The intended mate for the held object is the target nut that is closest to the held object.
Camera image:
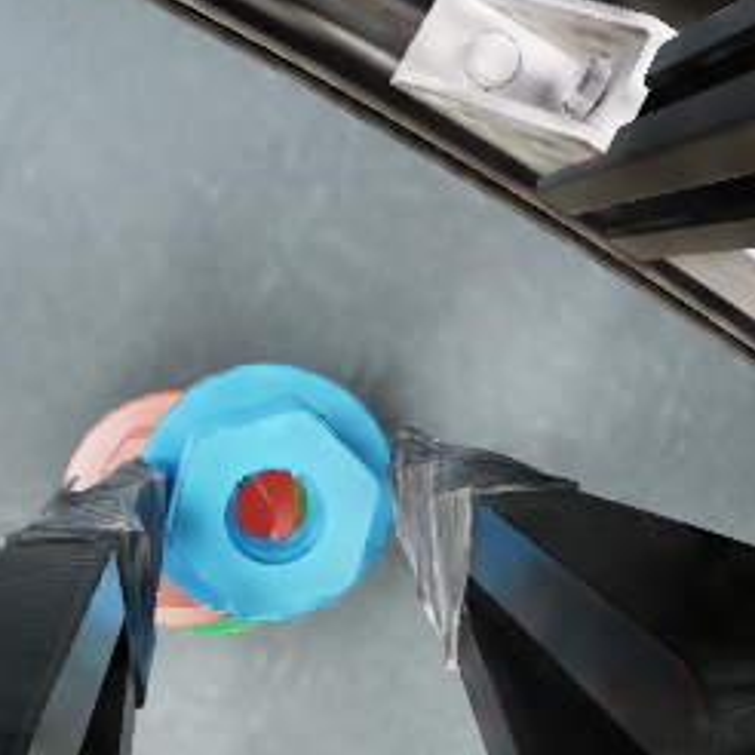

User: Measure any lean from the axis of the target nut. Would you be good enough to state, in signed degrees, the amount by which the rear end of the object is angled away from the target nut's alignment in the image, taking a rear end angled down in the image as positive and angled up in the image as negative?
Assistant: +4.1°
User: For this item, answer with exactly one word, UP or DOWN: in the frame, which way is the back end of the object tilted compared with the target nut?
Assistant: DOWN
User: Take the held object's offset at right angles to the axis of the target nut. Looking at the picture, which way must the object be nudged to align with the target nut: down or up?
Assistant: Down
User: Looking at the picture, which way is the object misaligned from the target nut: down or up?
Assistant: Up
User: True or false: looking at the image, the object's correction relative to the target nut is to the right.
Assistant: False
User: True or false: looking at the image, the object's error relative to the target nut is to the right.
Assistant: True
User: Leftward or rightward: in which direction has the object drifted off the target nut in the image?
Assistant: Rightward
